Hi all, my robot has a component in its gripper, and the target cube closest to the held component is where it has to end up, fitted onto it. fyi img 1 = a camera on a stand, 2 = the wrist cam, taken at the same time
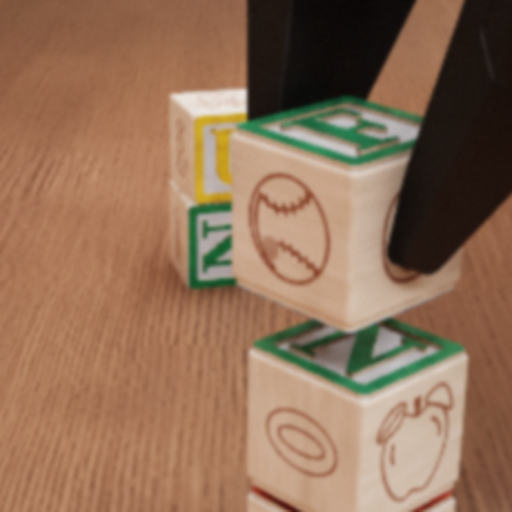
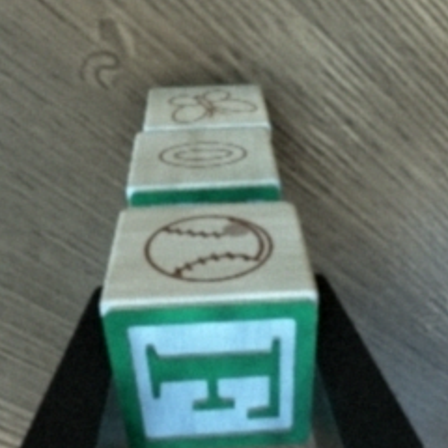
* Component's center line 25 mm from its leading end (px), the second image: (215, 363)
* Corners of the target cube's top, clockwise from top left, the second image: (127, 192), (280, 185), (280, 304), (147, 313)
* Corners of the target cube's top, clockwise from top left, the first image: (248, 343), (353, 302), (468, 347), (364, 395)
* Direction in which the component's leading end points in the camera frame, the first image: [-0.02, 0.91, 0.40]

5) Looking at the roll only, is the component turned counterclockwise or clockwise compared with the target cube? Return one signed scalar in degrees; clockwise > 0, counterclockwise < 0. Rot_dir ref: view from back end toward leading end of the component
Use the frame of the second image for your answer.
1
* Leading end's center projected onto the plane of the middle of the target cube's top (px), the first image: (343, 350)
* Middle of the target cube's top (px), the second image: (209, 253)
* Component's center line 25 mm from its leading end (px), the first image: (350, 153)

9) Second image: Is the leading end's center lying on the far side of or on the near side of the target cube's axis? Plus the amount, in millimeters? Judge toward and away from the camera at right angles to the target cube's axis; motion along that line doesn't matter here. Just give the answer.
Near side, 3.7 mm

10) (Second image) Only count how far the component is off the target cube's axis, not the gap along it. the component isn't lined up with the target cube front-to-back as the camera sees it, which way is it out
forward, toward the camera
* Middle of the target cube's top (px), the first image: (358, 345)
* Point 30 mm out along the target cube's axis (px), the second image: (214, 351)
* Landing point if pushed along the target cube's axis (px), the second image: (211, 237)
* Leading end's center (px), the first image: (345, 285)
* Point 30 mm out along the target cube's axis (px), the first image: (365, 191)

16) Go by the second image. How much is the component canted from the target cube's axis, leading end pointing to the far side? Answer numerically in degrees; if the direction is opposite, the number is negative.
1
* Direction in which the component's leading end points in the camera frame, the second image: [-0.10, -0.60, 0.79]
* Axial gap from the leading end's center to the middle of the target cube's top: 12.7 mm
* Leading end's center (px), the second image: (213, 273)
